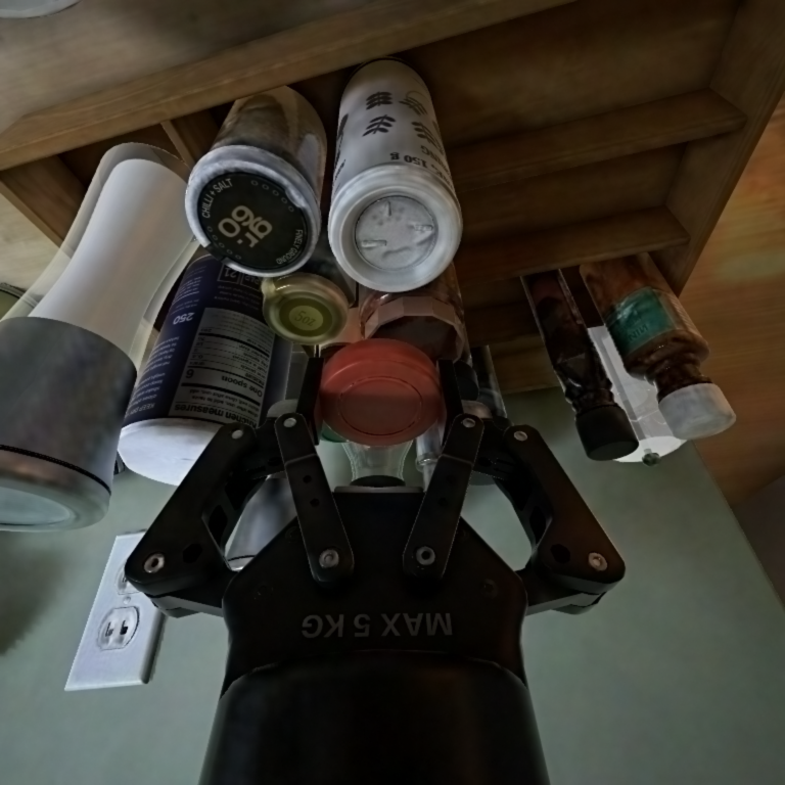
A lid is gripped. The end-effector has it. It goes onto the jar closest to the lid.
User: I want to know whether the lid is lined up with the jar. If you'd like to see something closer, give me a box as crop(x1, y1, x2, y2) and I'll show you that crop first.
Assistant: crop(160, 240, 450, 530)
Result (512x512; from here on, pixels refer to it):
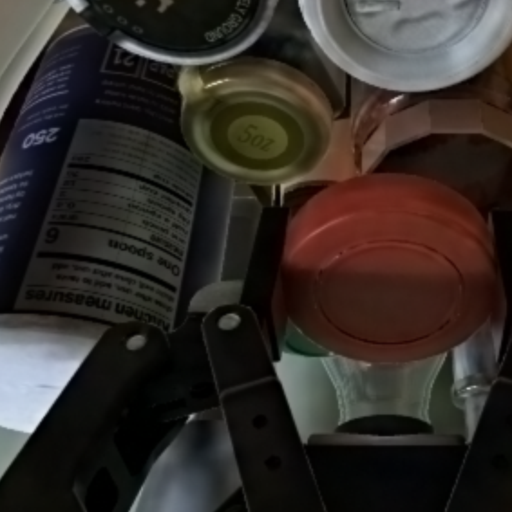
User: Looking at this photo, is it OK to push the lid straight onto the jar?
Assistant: Not yet. Tilt the lid's tail end 12° further from the camera, pivoting on its leading end. Move the lid 17.2 mm to the right and 4.1 mm nearer to the camera. Then guide it straight on.
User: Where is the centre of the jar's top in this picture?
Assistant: [448, 193]
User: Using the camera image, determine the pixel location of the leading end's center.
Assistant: [388, 257]
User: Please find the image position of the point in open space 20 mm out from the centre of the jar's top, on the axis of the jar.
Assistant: [454, 251]
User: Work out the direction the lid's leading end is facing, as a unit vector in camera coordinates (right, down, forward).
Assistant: [-0.03, -0.69, 0.73]
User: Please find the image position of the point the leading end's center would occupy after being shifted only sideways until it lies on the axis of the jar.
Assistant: [453, 244]
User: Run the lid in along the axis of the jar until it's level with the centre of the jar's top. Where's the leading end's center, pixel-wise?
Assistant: [387, 206]
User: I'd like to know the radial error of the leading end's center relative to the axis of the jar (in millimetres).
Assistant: 17.7 mm
